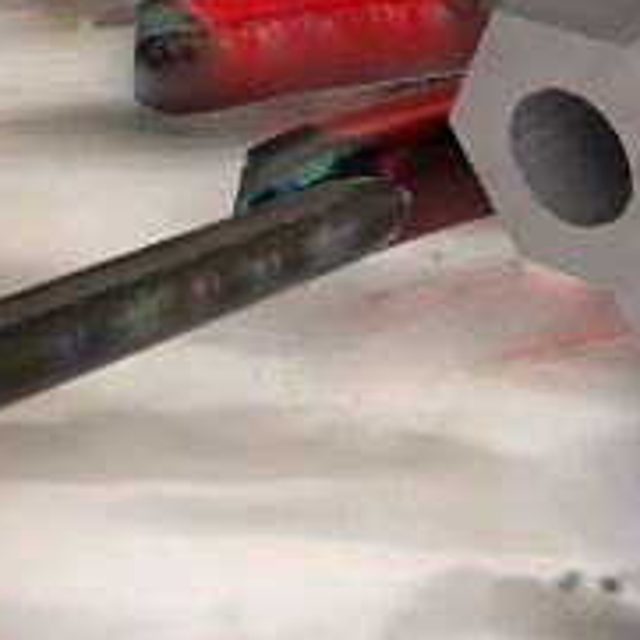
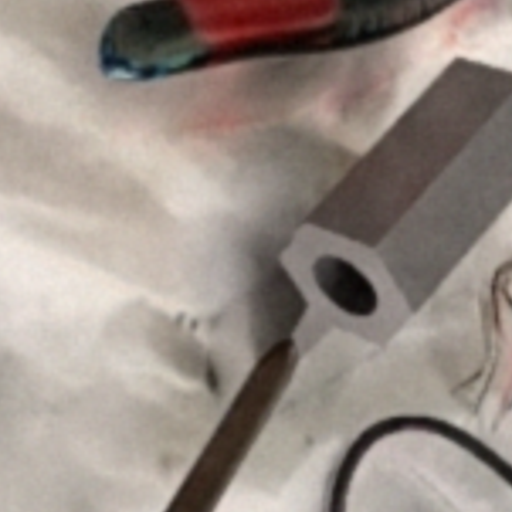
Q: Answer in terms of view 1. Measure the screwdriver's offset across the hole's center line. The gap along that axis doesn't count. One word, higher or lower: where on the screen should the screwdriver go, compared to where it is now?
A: lower
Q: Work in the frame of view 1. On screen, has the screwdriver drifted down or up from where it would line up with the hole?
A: Up
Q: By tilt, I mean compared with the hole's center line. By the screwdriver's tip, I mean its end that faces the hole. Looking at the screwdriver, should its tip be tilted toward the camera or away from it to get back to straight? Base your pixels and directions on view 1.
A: toward
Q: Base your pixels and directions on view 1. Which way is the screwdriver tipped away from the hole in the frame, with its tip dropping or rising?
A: dropping
